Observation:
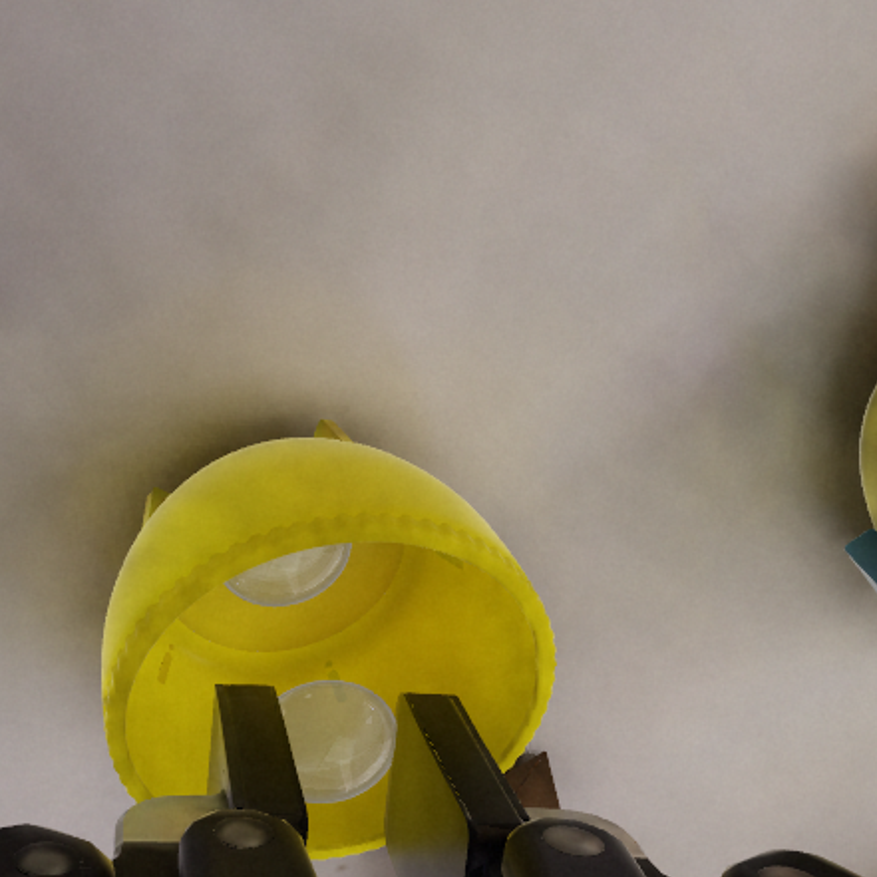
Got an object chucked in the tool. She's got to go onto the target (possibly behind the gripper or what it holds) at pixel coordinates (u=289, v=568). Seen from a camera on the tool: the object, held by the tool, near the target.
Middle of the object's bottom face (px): x=321, y=728
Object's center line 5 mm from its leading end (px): x=326, y=756
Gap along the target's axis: 23.2 mm
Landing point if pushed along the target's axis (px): x=286, y=615
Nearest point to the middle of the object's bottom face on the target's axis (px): x=327, y=679
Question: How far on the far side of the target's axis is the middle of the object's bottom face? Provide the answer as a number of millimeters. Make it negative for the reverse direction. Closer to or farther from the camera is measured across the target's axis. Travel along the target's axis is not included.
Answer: 8.1
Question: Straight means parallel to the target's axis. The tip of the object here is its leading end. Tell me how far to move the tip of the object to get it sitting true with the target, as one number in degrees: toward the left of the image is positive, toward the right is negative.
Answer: 6°
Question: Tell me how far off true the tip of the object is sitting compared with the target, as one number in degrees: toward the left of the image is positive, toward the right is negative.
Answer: -6°
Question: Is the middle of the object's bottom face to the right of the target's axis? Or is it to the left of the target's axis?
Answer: Left
